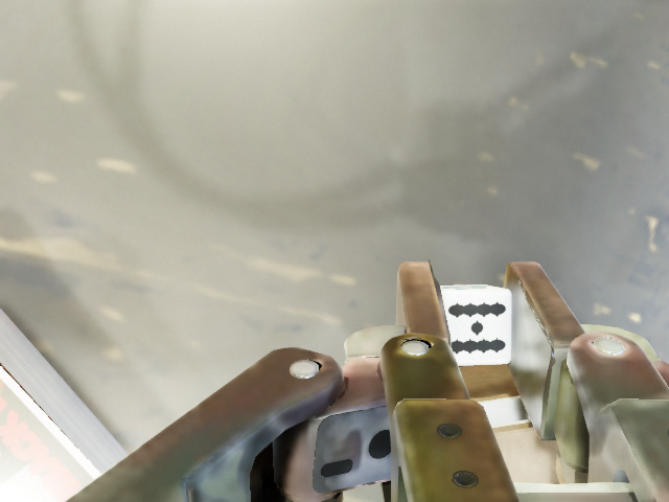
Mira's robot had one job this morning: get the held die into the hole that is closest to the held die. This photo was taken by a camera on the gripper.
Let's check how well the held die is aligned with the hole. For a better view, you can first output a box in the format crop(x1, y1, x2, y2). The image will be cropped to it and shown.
crop(370, 272, 600, 502)
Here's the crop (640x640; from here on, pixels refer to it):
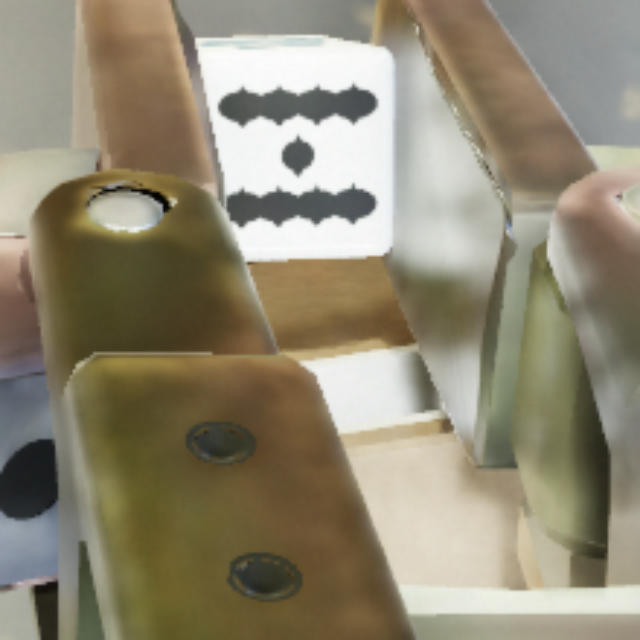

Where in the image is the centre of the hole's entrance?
(342, 392)

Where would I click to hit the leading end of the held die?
(265, 244)

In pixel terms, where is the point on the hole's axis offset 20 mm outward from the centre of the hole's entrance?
(303, 139)

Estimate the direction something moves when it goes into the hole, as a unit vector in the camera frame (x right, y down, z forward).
[0.16, 0.99, 0.03]

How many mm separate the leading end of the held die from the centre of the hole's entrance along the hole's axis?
12.3 mm

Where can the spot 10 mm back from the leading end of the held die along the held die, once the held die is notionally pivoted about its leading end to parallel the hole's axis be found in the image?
(245, 118)

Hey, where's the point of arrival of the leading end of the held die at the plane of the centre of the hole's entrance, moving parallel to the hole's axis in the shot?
(289, 399)

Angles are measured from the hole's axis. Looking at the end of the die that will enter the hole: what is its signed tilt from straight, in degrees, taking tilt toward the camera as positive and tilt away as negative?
1.8°

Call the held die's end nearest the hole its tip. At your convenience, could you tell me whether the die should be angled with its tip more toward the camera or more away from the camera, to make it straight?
Away

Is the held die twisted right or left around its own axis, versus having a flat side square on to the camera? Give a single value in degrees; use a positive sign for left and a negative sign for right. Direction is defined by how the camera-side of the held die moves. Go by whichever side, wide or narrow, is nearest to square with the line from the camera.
-17.4

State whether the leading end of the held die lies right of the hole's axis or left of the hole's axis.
left

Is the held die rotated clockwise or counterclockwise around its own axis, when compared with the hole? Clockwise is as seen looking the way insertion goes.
counterclockwise

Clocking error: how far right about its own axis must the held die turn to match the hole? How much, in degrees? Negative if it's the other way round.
-9.3

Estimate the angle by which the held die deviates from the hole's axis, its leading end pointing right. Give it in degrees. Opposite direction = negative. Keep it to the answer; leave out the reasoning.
-8.4

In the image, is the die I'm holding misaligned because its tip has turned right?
No

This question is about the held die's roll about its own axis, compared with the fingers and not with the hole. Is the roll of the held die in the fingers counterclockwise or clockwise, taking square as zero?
counterclockwise
